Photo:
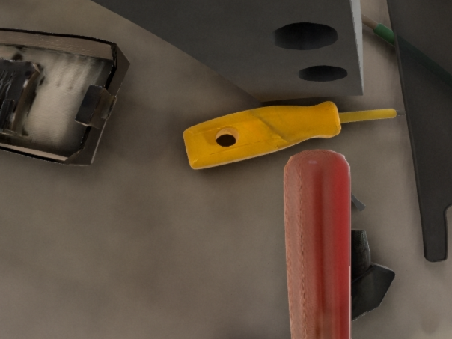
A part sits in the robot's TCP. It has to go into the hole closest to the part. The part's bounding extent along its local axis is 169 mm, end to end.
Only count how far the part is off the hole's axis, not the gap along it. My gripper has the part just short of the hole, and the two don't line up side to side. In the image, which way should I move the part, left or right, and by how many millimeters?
Left, 3.6 mm
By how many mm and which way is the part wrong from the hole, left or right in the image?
3.6 mm right
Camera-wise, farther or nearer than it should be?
Nearer
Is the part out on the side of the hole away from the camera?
No
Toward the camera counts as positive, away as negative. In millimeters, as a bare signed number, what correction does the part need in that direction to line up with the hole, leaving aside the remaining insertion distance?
-1.5
